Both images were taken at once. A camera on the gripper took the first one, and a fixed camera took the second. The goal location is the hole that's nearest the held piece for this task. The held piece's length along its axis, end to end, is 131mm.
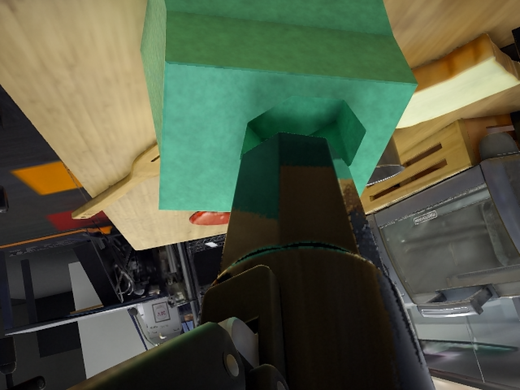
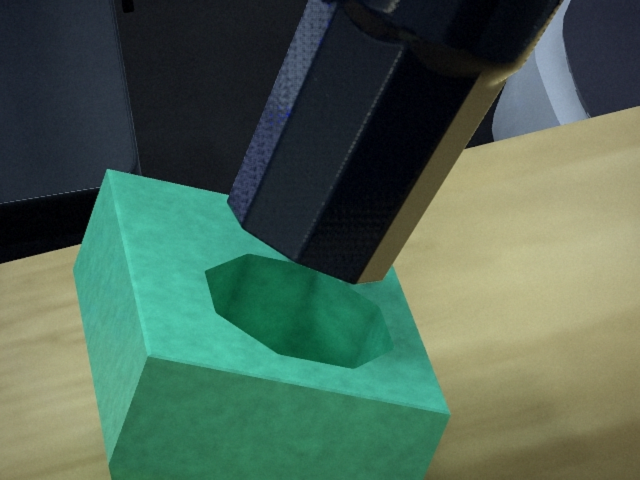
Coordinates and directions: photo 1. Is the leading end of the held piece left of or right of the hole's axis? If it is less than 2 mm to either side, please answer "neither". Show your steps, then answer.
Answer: Leading end at [291, 178], hole at [302, 145]
Gap along the axis ≈ 19.6 mm
Pushed straight in, it lands at [286, 150]
Its miss has a component of 17.0 px left
Scale that way ≈ 2.01 px/mm
Offset = 17.0 / 2.01 = 8.5 mm
=> left

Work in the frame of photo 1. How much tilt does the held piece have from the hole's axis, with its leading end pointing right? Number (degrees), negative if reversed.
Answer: 4

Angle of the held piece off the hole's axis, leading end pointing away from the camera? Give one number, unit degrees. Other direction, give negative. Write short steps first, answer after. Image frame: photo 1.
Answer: If it were straight, the held piece would be seen about 49° from end-on
It's seen about 37° from end-on
Its tail end leans 49 - 37 = 12° towards the camera, so its leading end points away from the camera
=> 12

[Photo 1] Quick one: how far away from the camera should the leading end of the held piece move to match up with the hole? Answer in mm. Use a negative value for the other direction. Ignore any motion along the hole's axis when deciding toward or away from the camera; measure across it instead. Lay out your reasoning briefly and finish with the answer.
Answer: Photo 1: leading end at [291, 178], hole at [302, 145]
Photo 2: leading end at [303, 242], hole at [299, 309]
Let g be the gap along the axis, d the offset away from photo 1's camera, and s the offset to the right in photo 1
s ≈ -8.5 mm
In photo 1 it looks 14.3 mm out along the axis: 0.71 g + 0.7 d + 0.02 s = 14.3
In photo 2 it looks 20.0 mm out along the axis: 0.89 g - 0.31 d - 0.34 s = 20.0
Solving: g = 19.5 mm, d = 0.9 mm
=> -0.9
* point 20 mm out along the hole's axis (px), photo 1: [309, 174]
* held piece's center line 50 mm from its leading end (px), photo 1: [296, 255]
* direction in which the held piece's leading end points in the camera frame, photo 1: [0.01, -0.63, 0.78]
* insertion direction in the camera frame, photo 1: [-0.11, -0.76, 0.64]
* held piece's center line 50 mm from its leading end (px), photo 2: [375, 102]
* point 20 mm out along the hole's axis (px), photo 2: [320, 256]
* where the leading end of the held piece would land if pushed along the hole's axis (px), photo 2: [283, 294]
